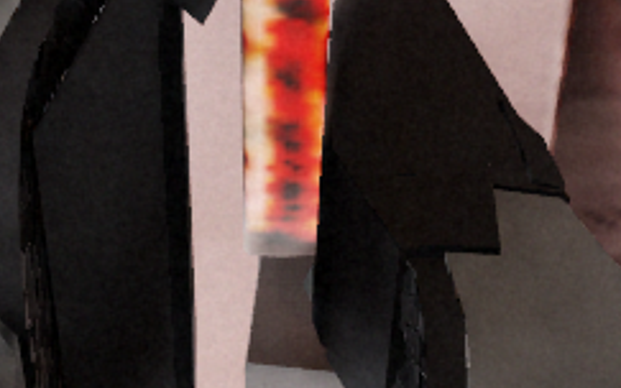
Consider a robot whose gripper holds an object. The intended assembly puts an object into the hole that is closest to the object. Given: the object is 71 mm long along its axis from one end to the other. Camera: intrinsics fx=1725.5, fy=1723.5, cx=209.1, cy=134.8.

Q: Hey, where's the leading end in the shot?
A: (282, 252)
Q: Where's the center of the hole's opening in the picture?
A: (364, 285)
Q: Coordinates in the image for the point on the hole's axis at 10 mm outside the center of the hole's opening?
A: (368, 222)
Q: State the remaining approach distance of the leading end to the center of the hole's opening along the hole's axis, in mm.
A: 7.6 mm
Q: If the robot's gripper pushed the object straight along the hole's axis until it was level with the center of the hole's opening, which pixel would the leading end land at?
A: (282, 299)
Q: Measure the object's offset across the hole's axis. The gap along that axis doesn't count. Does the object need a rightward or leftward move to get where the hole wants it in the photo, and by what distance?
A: Rightward, 7.1 mm
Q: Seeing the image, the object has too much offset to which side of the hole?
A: The left
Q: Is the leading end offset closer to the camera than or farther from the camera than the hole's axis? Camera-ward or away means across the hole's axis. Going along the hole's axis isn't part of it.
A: closer
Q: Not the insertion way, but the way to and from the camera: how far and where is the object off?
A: 1.8 mm too close to the camera
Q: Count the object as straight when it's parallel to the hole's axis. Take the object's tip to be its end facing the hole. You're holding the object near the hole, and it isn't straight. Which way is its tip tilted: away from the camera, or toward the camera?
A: toward
